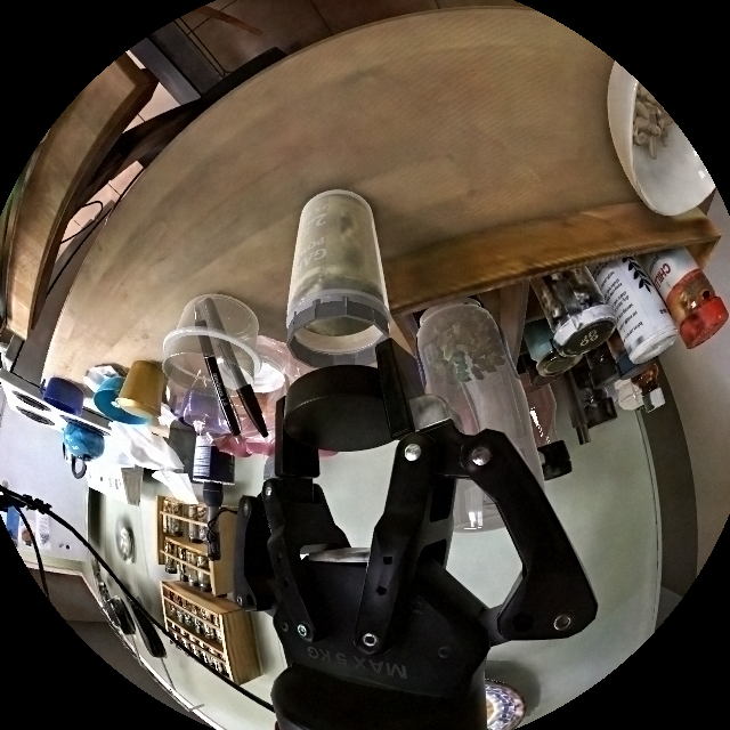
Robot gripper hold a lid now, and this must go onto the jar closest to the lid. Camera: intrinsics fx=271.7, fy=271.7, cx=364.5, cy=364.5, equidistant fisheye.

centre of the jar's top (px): (338, 347)
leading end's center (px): (346, 401)
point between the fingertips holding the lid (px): (339, 375)
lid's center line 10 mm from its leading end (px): (347, 422)
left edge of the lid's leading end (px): (286, 402)
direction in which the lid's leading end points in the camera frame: [-0.06, -0.78, 0.63]
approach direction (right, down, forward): [-0.08, -0.88, 0.47]
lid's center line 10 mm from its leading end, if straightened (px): (347, 424)
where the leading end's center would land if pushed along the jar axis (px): (344, 355)
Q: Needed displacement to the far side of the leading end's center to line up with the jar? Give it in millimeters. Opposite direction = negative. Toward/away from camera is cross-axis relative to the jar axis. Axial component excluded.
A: -7.2
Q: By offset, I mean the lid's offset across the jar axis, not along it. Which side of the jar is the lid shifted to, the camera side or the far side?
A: The far side, 7.2 mm.
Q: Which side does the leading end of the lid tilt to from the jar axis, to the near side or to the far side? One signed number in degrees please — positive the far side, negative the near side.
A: 11
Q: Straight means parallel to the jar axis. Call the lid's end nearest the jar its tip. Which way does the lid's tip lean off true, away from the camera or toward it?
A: Away
